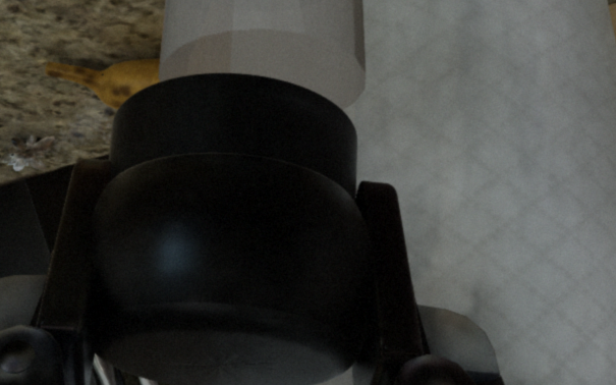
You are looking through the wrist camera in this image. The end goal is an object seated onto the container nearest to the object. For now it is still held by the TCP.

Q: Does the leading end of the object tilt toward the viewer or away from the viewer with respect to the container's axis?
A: away

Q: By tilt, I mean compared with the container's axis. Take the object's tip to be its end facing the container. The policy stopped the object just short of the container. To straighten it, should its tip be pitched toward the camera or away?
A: Its tip should be pitched toward the camera.

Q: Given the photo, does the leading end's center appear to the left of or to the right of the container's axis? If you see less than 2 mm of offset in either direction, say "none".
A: left

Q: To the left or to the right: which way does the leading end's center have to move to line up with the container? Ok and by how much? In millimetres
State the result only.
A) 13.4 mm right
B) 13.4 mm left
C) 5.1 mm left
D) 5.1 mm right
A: D

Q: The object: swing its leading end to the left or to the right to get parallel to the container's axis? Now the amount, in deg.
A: left, 1°

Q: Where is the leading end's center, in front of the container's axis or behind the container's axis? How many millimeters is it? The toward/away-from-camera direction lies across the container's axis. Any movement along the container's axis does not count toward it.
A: in front, 0.2 mm
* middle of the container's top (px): (261, 83)
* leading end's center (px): (234, 138)
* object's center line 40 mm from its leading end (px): (220, 345)
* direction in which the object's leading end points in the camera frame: [0.07, -0.84, 0.55]
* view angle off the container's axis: 62°
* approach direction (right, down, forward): [0.05, -0.87, 0.48]
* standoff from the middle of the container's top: 12.5 mm
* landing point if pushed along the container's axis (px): (236, 82)
